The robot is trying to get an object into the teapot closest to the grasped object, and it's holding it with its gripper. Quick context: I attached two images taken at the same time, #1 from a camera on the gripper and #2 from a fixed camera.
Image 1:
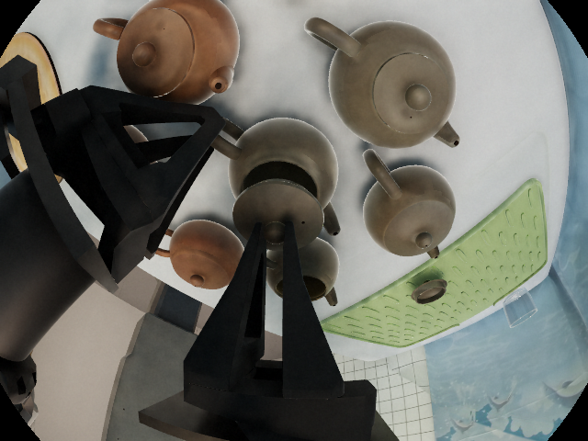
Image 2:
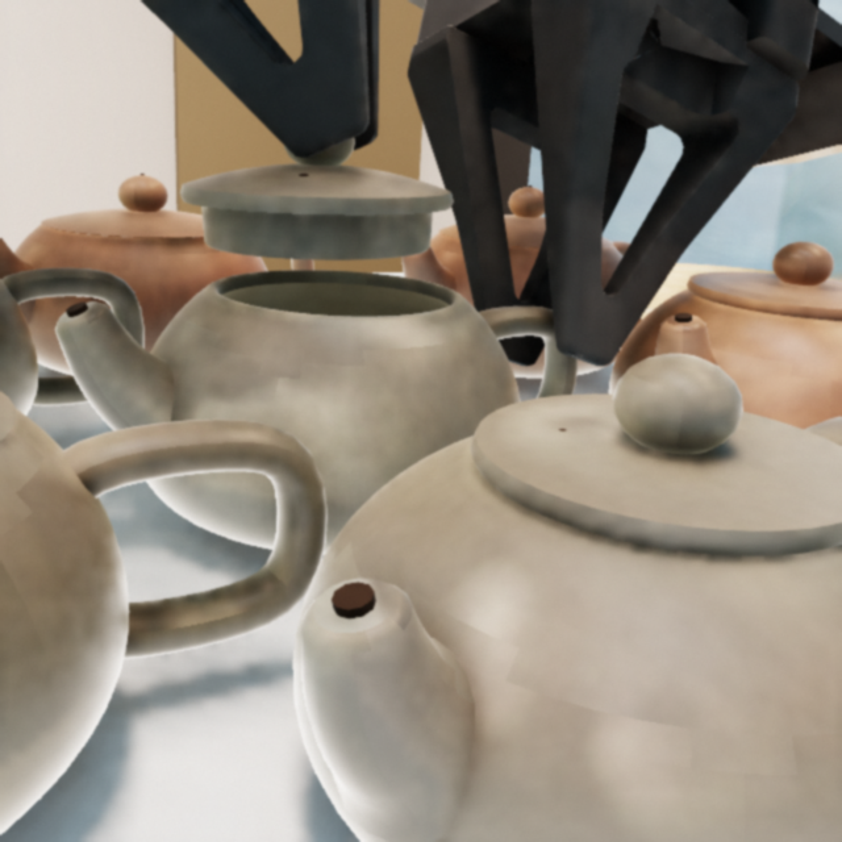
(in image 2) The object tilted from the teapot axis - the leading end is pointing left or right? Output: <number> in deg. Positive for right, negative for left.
1

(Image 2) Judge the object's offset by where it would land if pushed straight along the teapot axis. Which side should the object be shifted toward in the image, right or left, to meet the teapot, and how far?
Right, 3.9 mm

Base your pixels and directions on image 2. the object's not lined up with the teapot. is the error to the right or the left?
to the left

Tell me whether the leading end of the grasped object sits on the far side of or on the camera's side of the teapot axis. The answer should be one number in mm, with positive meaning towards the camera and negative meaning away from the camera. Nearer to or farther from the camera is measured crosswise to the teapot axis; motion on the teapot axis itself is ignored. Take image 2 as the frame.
-1.0
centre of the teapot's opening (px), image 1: (279, 194)
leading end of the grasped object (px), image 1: (279, 209)
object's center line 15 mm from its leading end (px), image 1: (276, 227)
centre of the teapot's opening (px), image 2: (337, 292)
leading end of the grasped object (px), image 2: (318, 244)
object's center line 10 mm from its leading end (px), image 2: (318, 192)
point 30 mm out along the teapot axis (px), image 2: (342, 133)
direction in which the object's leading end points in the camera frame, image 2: [-0.03, 0.95, 0.30]
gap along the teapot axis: 8.9 mm
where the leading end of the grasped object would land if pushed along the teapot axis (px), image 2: (317, 290)
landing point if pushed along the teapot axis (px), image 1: (280, 200)

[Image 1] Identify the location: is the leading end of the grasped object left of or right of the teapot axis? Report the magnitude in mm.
1.0 mm right
